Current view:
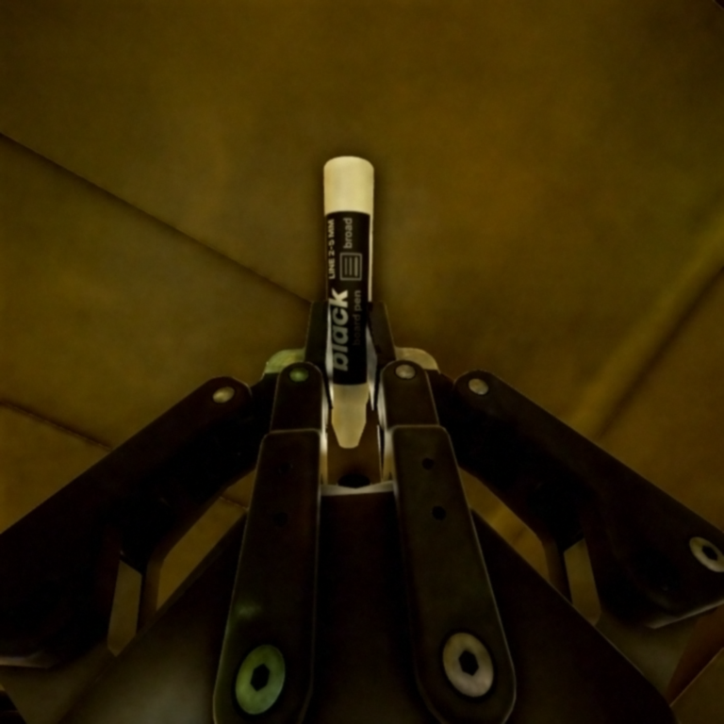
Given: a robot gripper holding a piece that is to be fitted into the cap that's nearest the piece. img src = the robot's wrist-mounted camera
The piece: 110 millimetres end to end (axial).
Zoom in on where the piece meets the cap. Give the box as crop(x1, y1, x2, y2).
crop(230, 310, 460, 540)
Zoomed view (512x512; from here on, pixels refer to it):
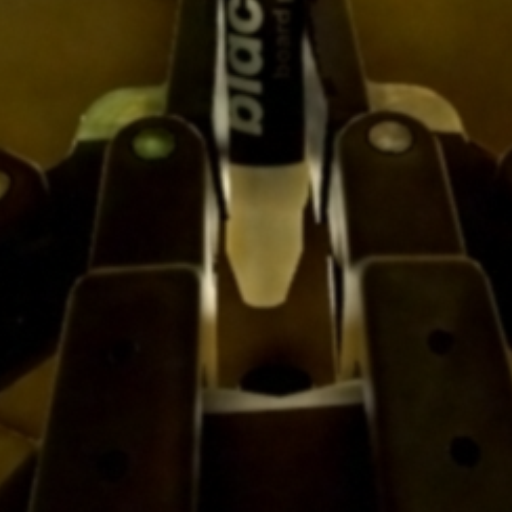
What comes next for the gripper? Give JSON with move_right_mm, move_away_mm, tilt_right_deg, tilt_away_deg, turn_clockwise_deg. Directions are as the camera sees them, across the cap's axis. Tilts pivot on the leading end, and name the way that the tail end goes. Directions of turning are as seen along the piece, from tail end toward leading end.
{"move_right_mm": 2.4, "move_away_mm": 1.8, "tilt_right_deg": 0, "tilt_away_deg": 0, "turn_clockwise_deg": 0}
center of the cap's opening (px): [276, 384]
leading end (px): [264, 297]
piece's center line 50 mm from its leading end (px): [264, 41]
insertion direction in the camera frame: [-0.01, 0.98, 0.18]
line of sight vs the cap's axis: 59°
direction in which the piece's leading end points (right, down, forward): [-0.01, 0.98, 0.18]
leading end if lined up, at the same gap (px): [276, 293]
